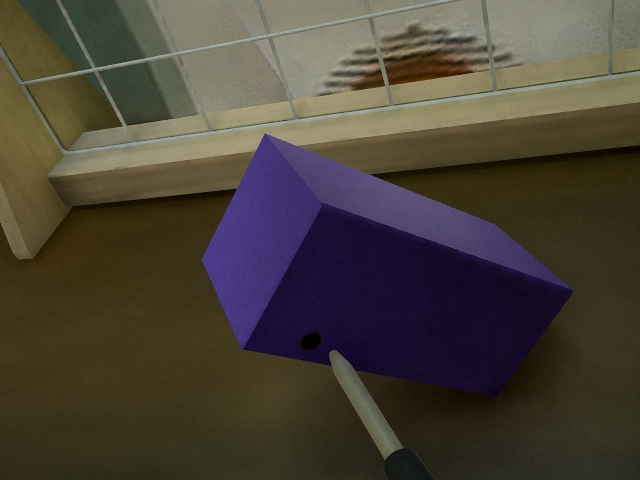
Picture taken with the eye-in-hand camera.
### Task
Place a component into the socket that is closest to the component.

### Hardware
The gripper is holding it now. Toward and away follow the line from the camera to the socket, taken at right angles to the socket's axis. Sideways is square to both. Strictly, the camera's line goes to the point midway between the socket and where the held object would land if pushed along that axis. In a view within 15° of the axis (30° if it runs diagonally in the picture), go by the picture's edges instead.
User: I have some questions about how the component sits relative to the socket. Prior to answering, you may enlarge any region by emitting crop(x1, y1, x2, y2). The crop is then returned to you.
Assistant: crop(260, 300, 410, 450)
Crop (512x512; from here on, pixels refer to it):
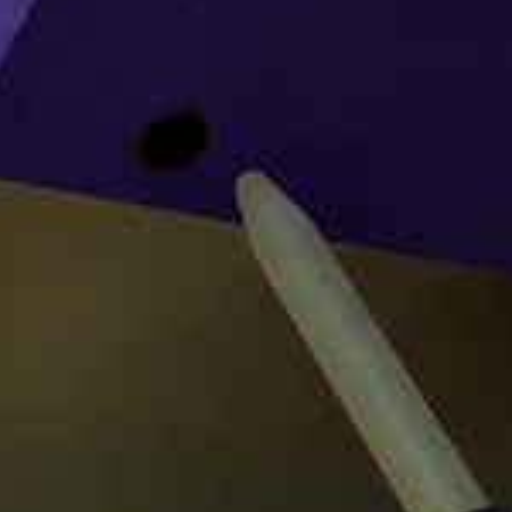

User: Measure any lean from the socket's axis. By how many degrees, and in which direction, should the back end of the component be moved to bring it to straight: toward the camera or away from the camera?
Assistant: 2°, toward the camera

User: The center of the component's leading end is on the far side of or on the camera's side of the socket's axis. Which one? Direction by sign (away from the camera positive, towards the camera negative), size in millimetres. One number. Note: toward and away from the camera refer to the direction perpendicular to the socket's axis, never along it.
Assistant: +1.9
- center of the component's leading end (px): (249, 183)
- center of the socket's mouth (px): (174, 141)
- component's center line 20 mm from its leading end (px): (368, 377)
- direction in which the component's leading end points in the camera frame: [-0.38, -0.53, 0.76]
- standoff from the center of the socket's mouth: 5.8 mm
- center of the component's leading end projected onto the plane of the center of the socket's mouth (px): (220, 134)
